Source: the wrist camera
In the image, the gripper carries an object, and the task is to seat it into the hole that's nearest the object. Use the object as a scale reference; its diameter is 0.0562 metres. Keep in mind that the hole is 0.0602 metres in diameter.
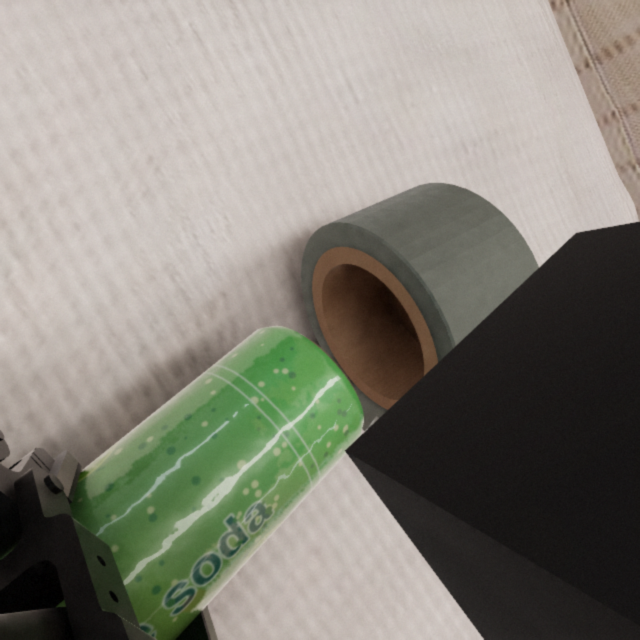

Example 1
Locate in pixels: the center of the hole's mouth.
x=368, y=334
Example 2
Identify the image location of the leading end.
x=315, y=377
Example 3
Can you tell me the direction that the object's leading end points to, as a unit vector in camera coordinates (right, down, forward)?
[0.67, -0.58, 0.47]
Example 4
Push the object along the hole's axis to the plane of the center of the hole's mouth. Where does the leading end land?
x=367, y=345
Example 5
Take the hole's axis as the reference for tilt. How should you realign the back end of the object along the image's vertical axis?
Tilt it up
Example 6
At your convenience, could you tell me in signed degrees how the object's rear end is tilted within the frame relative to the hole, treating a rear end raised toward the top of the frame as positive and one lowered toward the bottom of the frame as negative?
-11°
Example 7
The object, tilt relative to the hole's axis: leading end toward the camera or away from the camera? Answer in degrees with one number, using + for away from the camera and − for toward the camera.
1
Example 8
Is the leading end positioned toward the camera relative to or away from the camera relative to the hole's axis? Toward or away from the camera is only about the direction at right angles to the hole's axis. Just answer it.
Away
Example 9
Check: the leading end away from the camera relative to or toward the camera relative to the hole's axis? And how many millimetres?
Away, 4.8 mm
